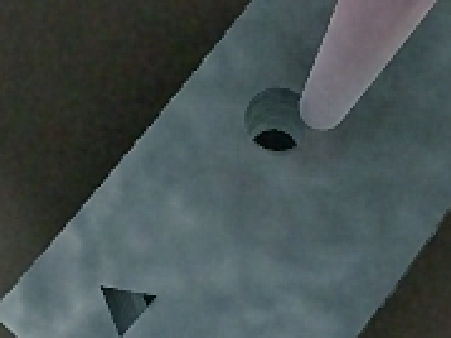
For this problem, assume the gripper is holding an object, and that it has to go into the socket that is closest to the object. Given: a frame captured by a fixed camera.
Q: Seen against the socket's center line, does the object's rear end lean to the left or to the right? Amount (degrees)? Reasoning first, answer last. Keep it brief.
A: Leading end at (320, 110)
20 mm back along its center line: (345, 66)
If it were straight, that would be at (338, 61)
The difference has a component of 7.0 px to the right
At about 12.21 px/mm, that's 7.0 / 12.21 = 0.6 mm
Its rear end leans asin(0.6 / 20) = 2° that way, so its leading end points to the left
So: Right, 2 degrees
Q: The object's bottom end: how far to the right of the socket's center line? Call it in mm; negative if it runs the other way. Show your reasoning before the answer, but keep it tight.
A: Leading end at (320, 110), socket at (277, 118)
Gap along the axis ≈ 1.1 mm
Pushed straight in, it lands at (319, 112)
Its miss has a component of 41.9 px to the right
Scale that way ≈ 9.39 px/mm
Offset = 41.9 / 9.39 = 4.5 mm
So: 4.5
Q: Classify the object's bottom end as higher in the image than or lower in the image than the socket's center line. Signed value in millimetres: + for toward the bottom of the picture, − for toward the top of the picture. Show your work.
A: Leading end at (320, 110), socket at (277, 118)
Gap along the axis ≈ 1.1 mm
Pushed straight in, it lands at (319, 112)
Its miss has a component of 4.7 px toward the top of the picture
Scale that way ≈ 9.13 px/mm
Offset = 4.7 / 9.13 = 0.5 mm
So: -0.5
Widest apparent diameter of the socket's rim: 66 px
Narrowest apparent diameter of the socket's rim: 63 px
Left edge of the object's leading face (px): (298, 111)
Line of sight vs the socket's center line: 11 degrees
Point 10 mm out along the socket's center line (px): (280, 99)
